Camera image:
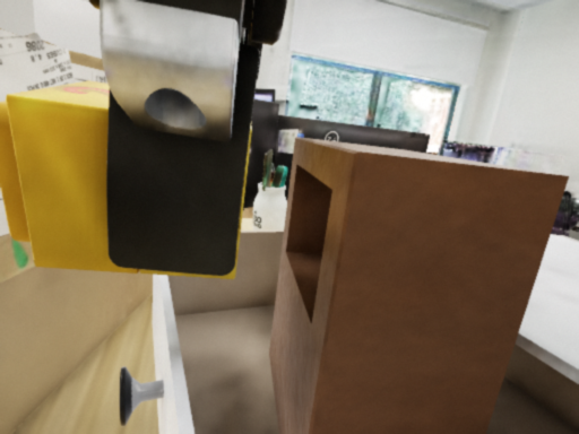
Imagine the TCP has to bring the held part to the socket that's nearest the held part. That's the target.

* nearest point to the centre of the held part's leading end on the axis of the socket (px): (238, 224)
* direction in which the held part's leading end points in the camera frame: [0.98, 0.10, 0.17]
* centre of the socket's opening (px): (302, 229)

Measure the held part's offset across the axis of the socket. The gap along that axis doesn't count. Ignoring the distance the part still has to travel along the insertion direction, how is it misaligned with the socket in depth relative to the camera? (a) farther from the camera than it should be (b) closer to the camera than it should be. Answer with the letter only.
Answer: b

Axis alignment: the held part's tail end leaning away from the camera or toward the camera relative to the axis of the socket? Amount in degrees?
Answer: 0°
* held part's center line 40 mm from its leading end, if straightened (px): (71, 156)
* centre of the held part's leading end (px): (243, 173)
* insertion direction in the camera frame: [0.98, 0.08, 0.16]
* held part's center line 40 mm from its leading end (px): (71, 153)

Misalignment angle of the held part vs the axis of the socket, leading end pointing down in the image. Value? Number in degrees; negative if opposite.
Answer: 1
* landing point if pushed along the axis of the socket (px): (317, 181)

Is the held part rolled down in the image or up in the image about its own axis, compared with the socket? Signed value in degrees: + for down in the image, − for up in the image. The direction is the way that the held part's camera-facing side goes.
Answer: 10

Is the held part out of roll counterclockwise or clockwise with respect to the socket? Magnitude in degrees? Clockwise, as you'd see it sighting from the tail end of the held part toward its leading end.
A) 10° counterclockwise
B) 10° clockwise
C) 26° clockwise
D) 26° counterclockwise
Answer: B
